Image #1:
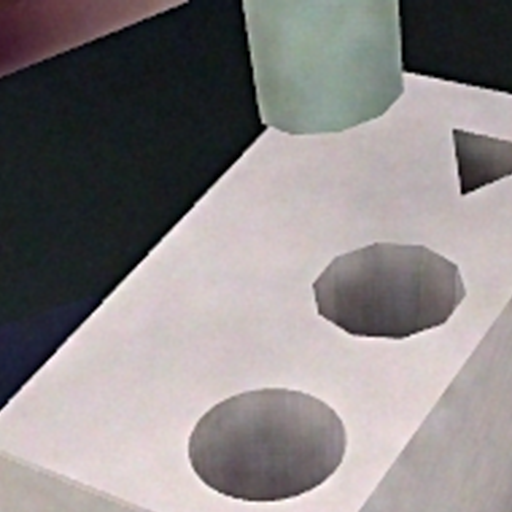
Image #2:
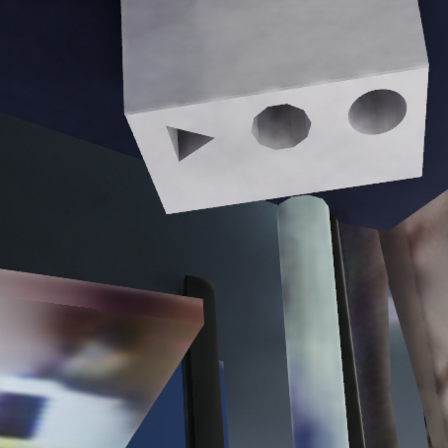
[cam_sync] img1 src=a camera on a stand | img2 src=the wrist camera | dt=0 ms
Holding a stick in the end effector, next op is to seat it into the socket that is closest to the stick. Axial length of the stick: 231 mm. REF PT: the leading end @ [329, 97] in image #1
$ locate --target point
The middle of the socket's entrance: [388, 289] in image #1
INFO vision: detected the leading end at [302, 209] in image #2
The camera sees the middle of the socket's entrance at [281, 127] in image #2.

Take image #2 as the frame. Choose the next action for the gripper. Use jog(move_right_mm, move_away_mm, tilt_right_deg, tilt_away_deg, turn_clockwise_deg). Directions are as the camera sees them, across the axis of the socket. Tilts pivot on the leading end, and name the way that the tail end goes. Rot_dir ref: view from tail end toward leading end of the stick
jog(-3.1, -4.6, 1, -7, 0)
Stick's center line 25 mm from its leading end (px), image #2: [309, 304]
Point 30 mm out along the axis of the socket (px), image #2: [291, 229]
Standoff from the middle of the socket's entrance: 21.4 mm
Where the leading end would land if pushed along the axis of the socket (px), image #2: [294, 139]
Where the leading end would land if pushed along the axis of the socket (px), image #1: [332, 294]
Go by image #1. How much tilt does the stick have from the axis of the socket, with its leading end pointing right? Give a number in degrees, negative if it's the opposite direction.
4.9
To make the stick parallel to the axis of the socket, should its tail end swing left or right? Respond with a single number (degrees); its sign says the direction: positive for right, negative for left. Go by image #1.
4.9
